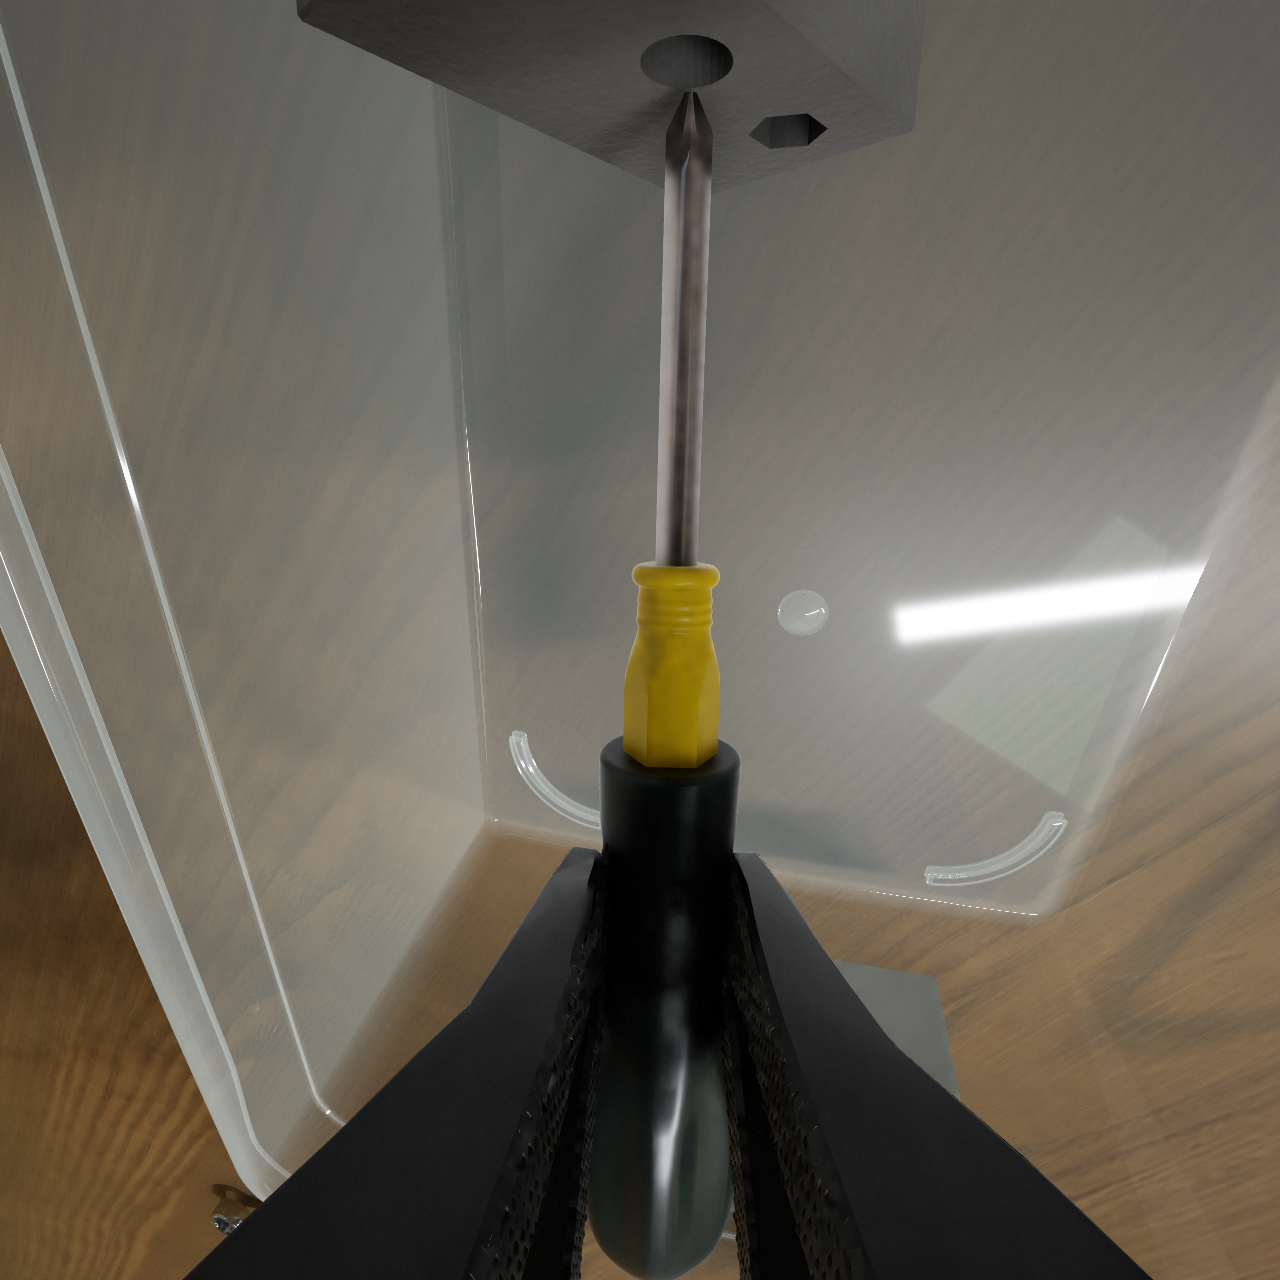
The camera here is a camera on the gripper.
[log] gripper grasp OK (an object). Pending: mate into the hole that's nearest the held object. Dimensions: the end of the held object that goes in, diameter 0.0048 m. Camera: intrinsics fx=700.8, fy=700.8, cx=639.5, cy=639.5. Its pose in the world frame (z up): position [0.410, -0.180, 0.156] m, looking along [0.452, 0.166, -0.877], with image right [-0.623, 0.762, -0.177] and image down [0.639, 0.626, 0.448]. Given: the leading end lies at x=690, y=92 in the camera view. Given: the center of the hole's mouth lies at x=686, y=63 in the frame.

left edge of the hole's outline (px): x=639, y=63
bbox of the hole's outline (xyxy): [639, 34, 733, 88]
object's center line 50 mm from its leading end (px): x=676, y=579
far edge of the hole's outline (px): x=685, y=88
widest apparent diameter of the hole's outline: 94 px
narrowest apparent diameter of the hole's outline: 53 px
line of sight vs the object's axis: 64 degrees
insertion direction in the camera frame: [0.02, -0.97, -0.23]
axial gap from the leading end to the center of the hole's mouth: 0.1 cm
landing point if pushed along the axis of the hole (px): x=691, y=78
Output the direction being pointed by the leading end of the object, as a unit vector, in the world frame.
[-0.73, -0.63, -0.26]
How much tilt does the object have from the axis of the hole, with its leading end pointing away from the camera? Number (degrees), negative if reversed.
+1
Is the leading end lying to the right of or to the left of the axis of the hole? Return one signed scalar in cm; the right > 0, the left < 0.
+0.1
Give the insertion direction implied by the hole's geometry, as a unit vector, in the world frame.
[-0.74, -0.63, -0.24]
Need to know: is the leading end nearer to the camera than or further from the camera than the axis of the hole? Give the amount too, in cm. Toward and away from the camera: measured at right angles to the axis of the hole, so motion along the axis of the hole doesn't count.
further, 0.3 cm
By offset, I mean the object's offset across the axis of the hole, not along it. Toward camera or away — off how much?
3 mm away from the camera.
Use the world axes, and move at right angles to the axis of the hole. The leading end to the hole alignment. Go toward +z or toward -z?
+z
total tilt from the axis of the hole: 1 degree
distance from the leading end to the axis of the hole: 0.3 cm
